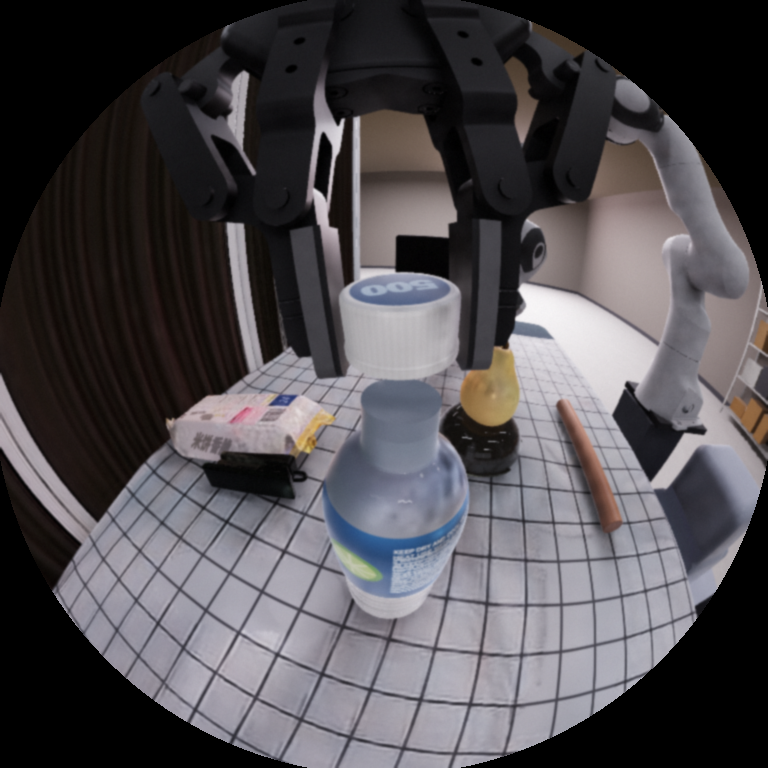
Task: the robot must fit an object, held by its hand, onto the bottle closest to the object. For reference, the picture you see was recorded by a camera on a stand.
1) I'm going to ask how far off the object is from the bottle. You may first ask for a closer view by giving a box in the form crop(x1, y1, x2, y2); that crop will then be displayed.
crop(280, 260, 500, 480)
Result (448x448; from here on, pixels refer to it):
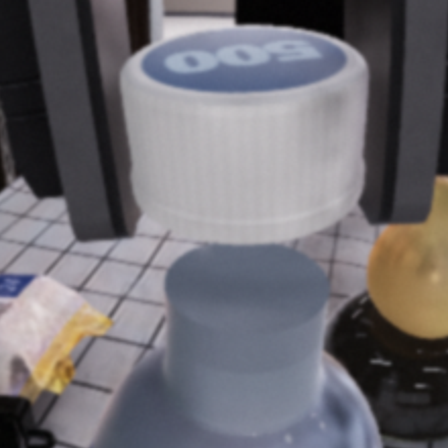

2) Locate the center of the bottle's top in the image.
(247,280)

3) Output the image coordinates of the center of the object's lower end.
(247,175)

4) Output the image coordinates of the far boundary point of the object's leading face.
(249,125)

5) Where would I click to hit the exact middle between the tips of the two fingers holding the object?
(247,159)

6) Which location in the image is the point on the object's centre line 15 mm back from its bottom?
(244,70)

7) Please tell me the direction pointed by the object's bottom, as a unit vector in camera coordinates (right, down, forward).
[0.06, 0.78, 0.62]

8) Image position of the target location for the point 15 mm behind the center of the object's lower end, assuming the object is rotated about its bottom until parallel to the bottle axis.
(251,66)

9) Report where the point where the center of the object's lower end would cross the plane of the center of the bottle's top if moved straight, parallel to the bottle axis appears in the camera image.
(243,279)

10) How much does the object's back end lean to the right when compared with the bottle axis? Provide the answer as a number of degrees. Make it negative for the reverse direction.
-3

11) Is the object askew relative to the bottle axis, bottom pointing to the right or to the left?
right

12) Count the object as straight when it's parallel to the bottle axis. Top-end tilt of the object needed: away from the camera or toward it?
The top end needs tilting 8° away from the camera.

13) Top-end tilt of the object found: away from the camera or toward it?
The top end is tilted 8° toward the camera.

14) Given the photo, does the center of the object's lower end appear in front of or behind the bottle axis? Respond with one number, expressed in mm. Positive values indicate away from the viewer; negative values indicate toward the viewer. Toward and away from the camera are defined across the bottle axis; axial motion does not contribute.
0.3

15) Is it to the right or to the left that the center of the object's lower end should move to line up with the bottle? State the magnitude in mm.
right, 0.6 mm

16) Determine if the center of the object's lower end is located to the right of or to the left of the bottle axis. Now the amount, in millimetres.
left, 0.6 mm
